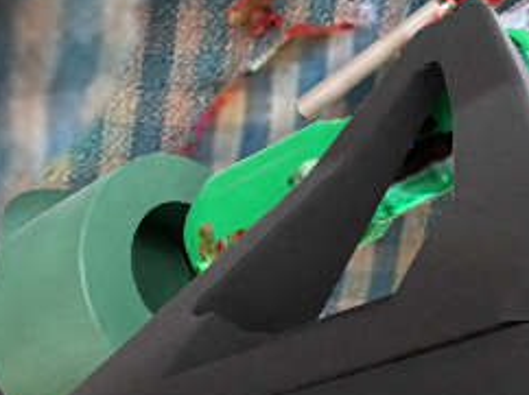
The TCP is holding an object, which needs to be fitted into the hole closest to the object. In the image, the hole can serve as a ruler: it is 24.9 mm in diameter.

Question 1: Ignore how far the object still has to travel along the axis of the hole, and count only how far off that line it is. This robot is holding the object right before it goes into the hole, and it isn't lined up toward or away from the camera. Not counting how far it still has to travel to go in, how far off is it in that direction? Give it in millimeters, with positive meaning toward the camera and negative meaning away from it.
-6 mm

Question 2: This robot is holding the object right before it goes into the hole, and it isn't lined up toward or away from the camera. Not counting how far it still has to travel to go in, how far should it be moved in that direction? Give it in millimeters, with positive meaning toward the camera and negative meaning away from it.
+6 mm
